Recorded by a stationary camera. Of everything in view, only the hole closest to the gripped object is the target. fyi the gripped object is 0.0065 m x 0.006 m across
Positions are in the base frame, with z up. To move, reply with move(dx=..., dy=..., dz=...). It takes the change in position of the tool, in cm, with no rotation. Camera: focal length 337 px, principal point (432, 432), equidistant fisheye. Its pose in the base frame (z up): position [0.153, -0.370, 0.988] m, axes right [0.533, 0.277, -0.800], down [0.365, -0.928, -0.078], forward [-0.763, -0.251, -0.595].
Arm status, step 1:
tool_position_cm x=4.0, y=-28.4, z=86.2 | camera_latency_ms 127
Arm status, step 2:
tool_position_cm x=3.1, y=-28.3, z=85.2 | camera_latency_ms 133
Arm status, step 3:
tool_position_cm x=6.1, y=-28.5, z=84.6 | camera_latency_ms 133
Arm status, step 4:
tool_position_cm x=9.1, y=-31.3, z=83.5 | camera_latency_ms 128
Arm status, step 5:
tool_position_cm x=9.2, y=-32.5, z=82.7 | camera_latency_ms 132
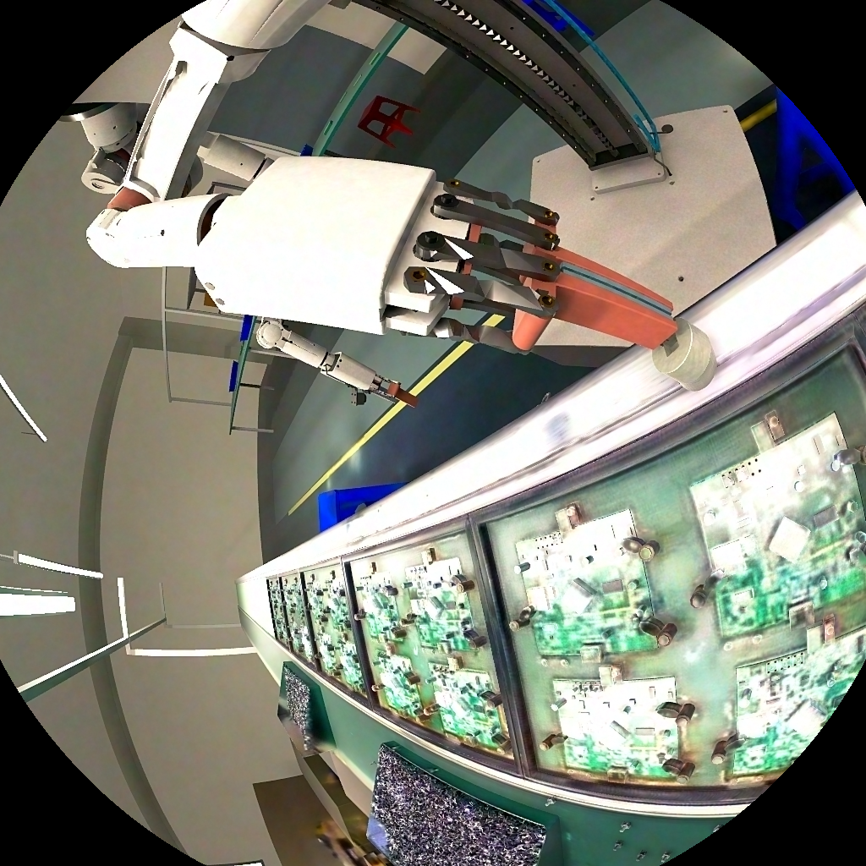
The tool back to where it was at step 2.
move(dx=-6.1, dy=4.2, dz=2.5)

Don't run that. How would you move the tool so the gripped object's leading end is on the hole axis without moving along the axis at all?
move(dx=0.4, dy=-0.2, dz=0.3)
